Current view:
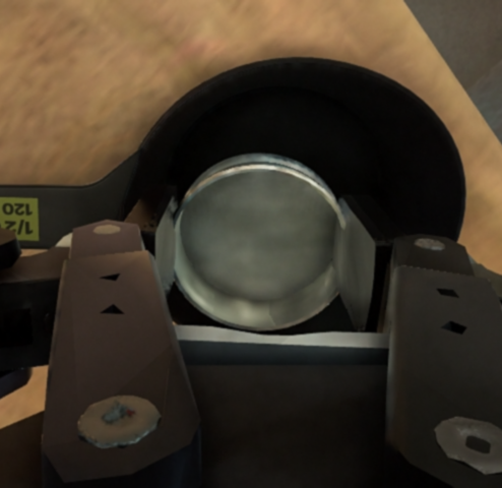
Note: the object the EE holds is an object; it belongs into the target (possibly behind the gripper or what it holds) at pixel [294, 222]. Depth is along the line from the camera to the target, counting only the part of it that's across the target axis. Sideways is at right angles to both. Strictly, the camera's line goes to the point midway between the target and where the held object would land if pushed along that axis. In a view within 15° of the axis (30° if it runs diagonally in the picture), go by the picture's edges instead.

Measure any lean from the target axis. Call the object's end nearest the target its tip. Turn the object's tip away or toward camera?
away
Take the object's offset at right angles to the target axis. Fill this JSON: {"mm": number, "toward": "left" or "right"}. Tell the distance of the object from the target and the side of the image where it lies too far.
{"mm": 9.0, "toward": "left"}
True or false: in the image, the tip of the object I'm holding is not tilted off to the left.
True
